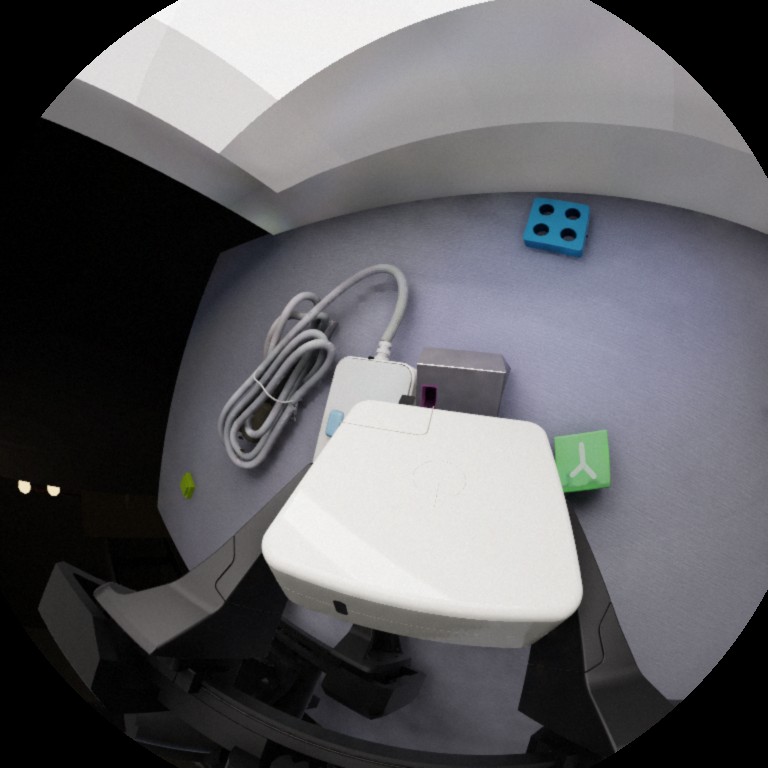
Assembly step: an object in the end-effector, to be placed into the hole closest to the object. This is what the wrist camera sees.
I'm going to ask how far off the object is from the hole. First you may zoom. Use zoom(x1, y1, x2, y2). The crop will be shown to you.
zoom(320, 330, 530, 540)
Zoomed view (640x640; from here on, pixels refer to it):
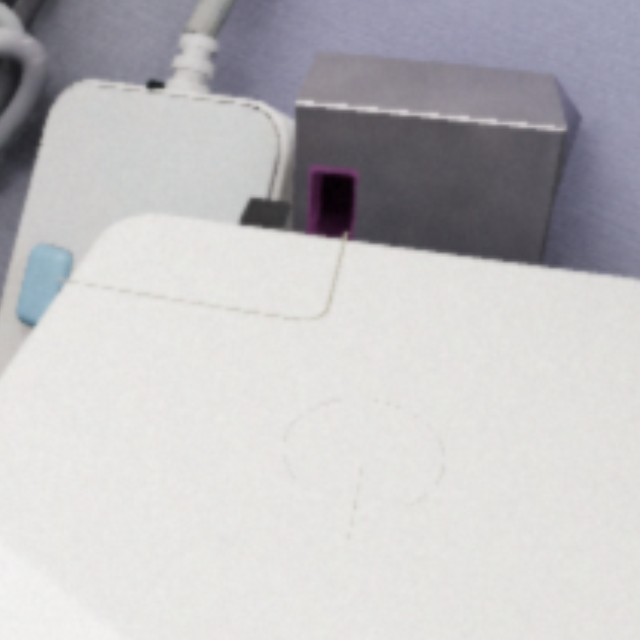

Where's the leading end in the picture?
[268, 240]

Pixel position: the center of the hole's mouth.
[331, 213]

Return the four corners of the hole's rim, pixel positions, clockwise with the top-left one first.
[312, 171], [355, 175], [349, 253], [308, 248]

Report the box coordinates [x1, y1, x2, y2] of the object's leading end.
[245, 195, 292, 283]

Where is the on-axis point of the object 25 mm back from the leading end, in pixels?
[229, 340]

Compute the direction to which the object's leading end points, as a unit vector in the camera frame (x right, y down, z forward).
[0.26, -0.43, 0.87]

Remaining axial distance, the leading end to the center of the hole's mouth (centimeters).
2.1 cm

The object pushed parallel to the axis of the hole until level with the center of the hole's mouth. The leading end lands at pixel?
[293, 174]

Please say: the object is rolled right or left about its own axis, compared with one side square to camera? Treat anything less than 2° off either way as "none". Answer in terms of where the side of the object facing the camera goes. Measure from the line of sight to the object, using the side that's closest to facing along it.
left

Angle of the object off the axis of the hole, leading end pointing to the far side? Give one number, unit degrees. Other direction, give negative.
+1

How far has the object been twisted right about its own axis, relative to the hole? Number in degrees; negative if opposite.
+2

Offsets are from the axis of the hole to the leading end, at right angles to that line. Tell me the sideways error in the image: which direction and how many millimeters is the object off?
Left, 8 mm

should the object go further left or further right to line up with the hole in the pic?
further right

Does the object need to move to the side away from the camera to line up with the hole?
Yes

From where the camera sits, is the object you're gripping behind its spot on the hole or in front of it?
In front
